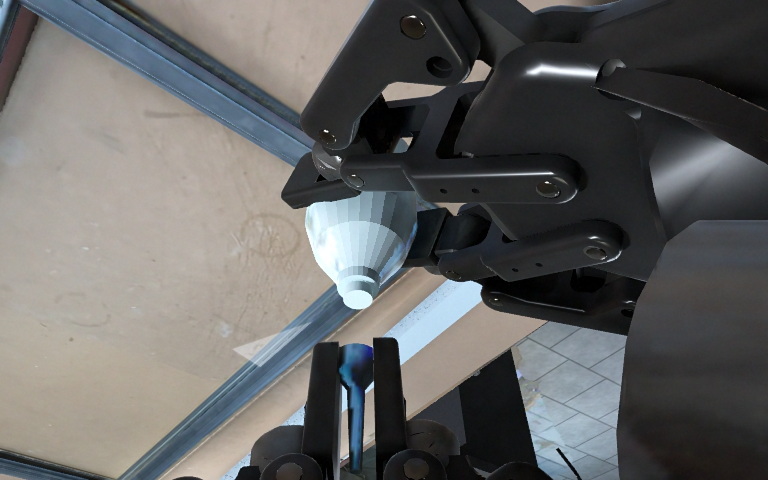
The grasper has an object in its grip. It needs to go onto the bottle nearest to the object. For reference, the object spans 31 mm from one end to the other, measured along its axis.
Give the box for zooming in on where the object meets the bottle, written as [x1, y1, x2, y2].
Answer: [260, 230, 510, 480]
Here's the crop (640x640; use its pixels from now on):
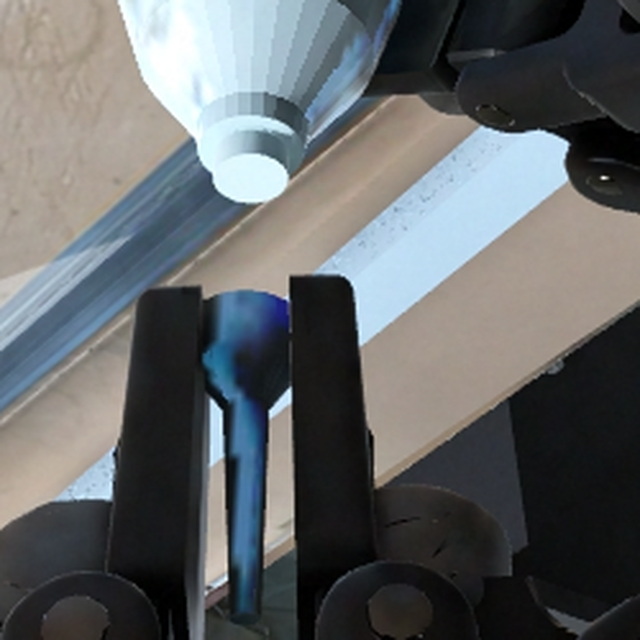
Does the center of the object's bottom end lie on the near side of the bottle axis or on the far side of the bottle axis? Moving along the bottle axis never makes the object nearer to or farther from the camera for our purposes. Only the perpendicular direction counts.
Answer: near side
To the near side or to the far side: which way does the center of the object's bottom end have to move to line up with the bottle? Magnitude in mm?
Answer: 1.9 mm to the far side
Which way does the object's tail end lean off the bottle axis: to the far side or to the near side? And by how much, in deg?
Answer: 1.0 deg to the far side
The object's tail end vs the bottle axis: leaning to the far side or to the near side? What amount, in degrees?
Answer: 1.0 deg to the far side
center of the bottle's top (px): [250, 178]
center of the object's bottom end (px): [246, 325]
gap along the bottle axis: 22.4 mm
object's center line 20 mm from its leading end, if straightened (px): [243, 498]
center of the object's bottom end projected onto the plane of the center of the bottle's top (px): [248, 168]
